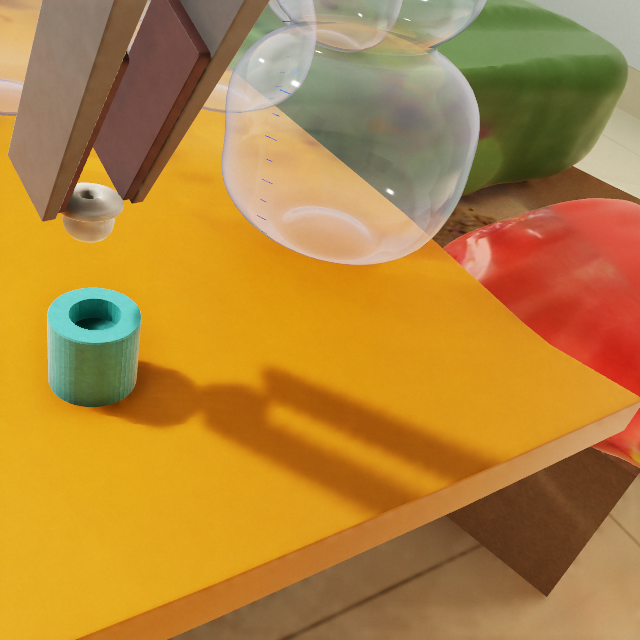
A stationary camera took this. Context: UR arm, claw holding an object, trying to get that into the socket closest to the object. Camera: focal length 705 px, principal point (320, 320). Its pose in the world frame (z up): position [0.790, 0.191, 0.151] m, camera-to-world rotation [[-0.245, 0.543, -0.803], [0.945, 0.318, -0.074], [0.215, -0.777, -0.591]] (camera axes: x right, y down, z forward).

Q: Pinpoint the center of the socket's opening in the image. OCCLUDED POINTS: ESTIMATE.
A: (95, 313)
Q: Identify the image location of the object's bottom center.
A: (88, 232)
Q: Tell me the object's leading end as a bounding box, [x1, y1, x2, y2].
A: [64, 221, 111, 244]
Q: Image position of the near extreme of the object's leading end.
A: (87, 244)
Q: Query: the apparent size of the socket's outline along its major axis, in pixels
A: 53
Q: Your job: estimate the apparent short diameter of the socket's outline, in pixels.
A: 31
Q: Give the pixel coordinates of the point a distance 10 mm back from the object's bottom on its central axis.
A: (89, 199)
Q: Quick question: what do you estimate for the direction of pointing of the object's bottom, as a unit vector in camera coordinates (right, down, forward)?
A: [-0.21, 0.79, 0.58]
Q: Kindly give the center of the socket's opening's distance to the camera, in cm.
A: 20.5 cm
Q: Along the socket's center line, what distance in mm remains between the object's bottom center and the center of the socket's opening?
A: 21.5 mm
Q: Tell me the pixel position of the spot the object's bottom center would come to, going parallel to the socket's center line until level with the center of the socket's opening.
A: (86, 296)
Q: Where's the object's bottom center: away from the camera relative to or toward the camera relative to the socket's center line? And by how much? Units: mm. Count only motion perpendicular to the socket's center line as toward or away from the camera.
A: 7.7 mm away
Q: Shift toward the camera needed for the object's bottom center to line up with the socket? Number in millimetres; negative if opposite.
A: +7.7
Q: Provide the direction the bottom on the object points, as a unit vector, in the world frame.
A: [0.01, 0.01, -1.00]
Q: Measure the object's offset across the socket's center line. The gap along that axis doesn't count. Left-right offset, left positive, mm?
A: 2.4 mm
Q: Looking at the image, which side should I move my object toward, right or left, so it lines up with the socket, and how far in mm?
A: Right, 2.4 mm
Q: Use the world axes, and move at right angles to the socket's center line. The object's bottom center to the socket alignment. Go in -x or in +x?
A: +x
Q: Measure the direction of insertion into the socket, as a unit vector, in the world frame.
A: [0.00, 0.00, -1.00]
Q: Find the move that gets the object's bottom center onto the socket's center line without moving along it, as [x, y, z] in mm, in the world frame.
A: [5.7, 5.7, 0.0]
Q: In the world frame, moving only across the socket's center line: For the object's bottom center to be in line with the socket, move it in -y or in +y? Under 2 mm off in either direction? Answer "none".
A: +y
